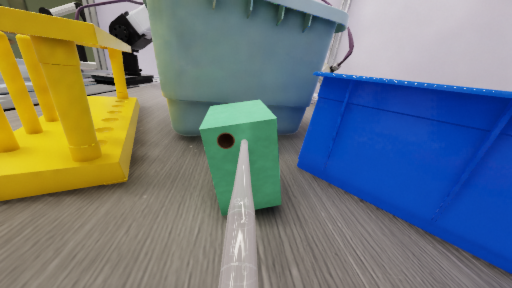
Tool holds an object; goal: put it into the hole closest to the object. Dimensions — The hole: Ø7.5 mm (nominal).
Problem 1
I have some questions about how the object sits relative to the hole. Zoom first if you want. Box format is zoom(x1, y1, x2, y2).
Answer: zoom(190, 100, 290, 200)
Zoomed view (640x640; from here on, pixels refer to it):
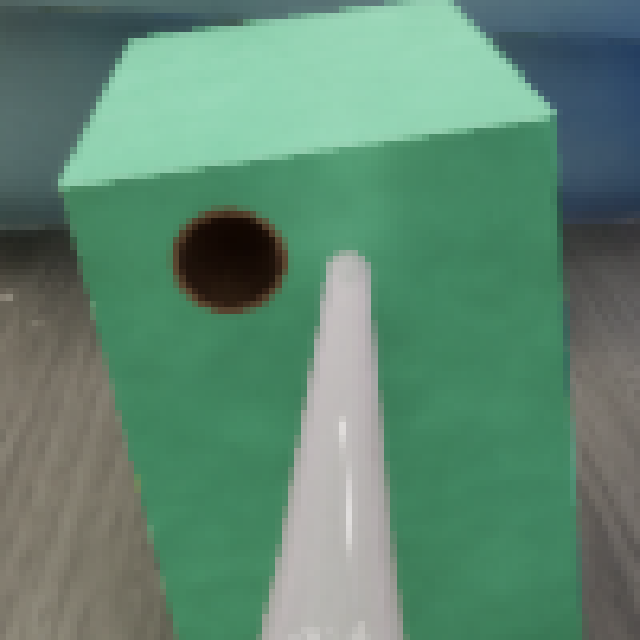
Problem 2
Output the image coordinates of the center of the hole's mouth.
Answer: (230, 261)
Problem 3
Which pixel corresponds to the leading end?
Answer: (348, 269)
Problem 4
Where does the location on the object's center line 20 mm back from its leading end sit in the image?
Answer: (341, 421)
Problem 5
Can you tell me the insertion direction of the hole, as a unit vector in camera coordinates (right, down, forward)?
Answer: [-0.14, -0.40, 0.90]
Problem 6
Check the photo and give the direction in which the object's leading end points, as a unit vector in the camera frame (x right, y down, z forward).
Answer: [-0.04, -0.46, 0.89]
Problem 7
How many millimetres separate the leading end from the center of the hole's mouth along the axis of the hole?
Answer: 0.9 mm
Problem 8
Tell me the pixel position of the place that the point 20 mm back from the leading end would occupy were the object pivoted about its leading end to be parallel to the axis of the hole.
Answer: (375, 402)
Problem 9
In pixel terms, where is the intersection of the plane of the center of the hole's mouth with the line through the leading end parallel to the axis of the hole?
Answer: (347, 265)
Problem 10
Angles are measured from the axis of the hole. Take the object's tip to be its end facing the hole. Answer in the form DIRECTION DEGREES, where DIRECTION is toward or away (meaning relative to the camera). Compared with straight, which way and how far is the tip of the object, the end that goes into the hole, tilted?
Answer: toward 3
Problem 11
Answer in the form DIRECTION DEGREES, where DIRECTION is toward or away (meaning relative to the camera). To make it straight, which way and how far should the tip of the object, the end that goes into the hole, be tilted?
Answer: away 3
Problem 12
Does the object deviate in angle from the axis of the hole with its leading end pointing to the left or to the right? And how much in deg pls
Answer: 6° right
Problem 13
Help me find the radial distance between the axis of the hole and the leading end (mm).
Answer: 8.8
